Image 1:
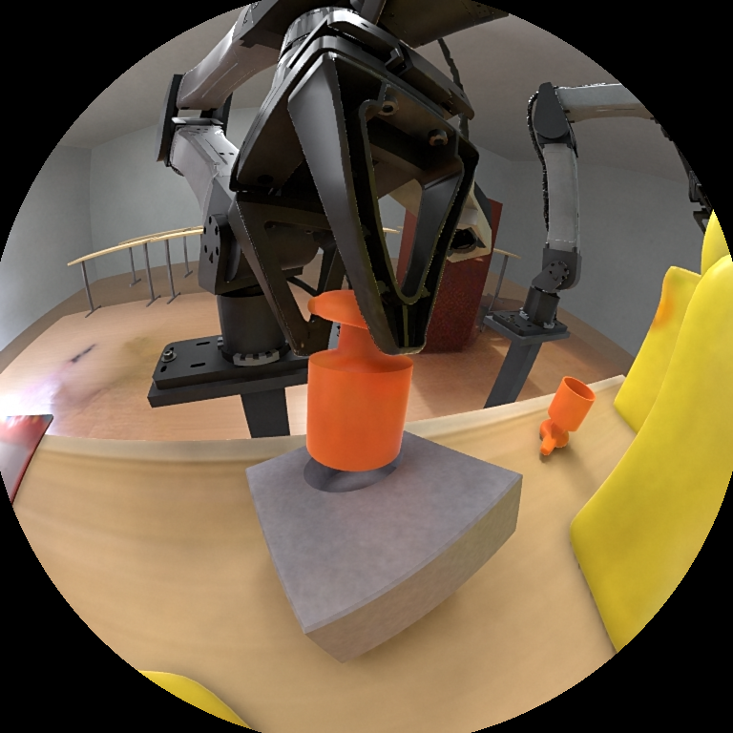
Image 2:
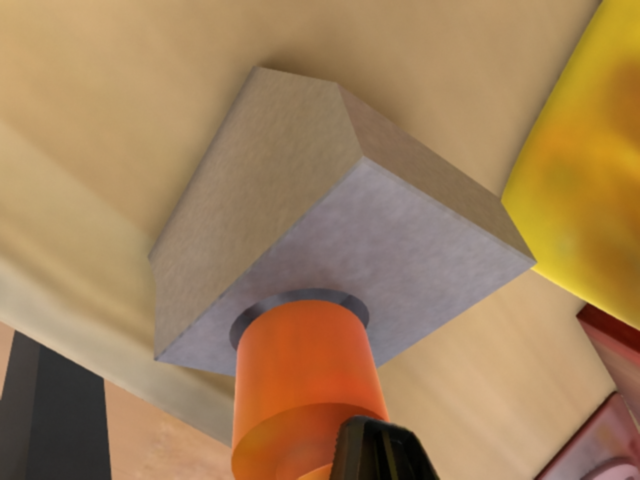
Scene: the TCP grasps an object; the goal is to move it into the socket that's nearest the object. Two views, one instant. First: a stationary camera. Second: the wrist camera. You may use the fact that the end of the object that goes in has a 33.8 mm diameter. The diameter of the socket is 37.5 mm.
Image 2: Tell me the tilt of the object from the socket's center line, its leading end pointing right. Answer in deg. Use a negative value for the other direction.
0
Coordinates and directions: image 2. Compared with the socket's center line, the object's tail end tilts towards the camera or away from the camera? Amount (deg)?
towards, 16°
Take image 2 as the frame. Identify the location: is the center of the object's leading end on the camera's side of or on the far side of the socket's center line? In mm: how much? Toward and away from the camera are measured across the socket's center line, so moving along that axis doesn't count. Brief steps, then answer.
Image 2: leading end at (303, 350), socket at (300, 330)
Image 1: leading end at (353, 442), socket at (352, 460)
Let g be the gap along the axis, d the offset away from image 2's camera, and s the offset to the right in image 2
s ≈ -0.3 mm
In image 2 it looks 5.1 mm out along the axis: 0.86 g + 0.51 d = 5.1
In image 1 it looks 2.1 mm across the axis (right is positive): -0.9 d - 0.43 s = 2.1
Solving: g = 7.2 mm, d = -2.2 mm
So: camera's side, 2.2 mm
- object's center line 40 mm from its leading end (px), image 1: (357, 328)
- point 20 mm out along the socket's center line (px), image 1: (338, 411)
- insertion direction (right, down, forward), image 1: [0.22, 0.96, 0.19]
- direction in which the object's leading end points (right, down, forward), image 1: [-0.05, 0.97, 0.26]
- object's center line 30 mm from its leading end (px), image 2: (321, 457)
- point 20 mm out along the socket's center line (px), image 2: (313, 401)
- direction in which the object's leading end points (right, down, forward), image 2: [-0.15, -0.54, 0.83]
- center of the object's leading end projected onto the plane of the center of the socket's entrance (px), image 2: (298, 326)
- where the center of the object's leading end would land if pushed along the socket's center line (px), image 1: (358, 459)
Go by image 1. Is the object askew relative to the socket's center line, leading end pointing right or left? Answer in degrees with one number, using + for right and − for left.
-14
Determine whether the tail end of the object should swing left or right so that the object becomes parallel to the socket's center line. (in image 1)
left
